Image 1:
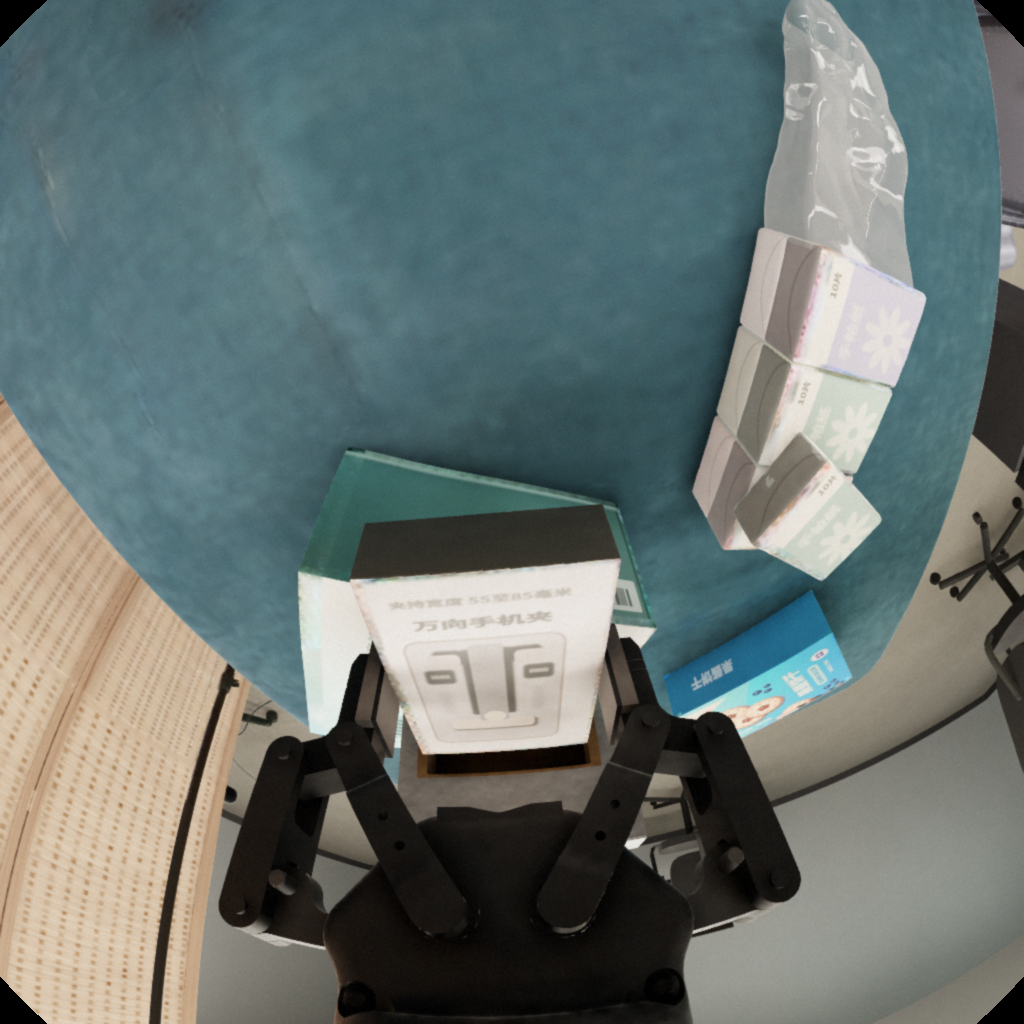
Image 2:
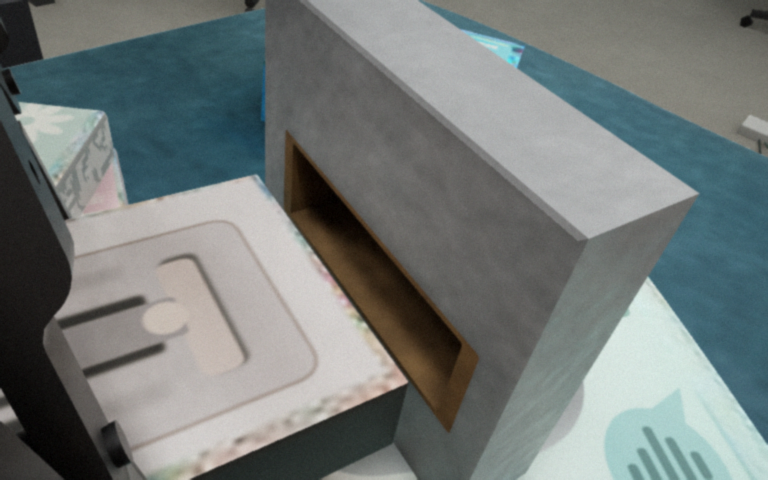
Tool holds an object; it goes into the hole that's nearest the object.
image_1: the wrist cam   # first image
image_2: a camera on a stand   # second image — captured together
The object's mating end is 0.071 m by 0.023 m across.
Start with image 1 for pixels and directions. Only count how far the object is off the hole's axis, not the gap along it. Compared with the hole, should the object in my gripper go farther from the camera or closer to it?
It should go closer to the camera.
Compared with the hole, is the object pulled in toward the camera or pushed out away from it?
Pushed out
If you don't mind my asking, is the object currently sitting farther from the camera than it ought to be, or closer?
farther
